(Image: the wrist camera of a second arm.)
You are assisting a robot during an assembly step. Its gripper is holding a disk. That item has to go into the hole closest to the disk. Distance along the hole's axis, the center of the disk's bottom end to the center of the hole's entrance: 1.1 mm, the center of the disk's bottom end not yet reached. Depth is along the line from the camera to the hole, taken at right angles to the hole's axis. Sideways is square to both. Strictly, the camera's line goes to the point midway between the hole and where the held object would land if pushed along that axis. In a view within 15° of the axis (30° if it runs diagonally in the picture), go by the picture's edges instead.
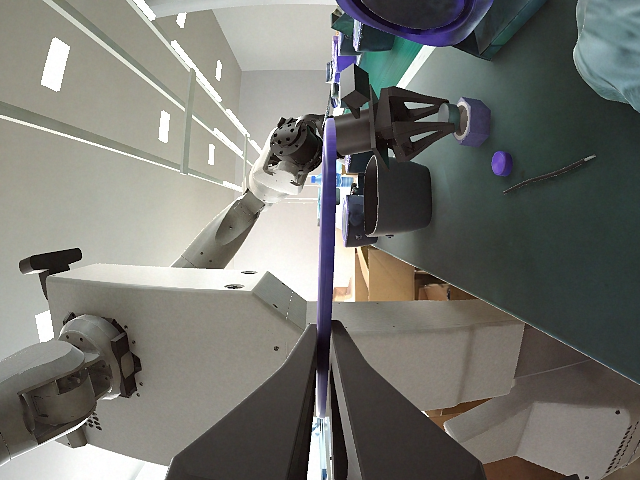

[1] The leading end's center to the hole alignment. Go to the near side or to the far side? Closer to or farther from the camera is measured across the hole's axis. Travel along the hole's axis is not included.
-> Near side
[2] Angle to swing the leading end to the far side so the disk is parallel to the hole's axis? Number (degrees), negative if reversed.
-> -1
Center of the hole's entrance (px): [460, 120]
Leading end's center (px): [453, 118]
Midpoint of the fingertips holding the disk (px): [452, 114]
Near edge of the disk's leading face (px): [460, 119]
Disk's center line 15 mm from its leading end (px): [443, 117]
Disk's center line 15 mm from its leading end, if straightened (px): [443, 117]
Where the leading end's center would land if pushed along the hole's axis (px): [454, 118]
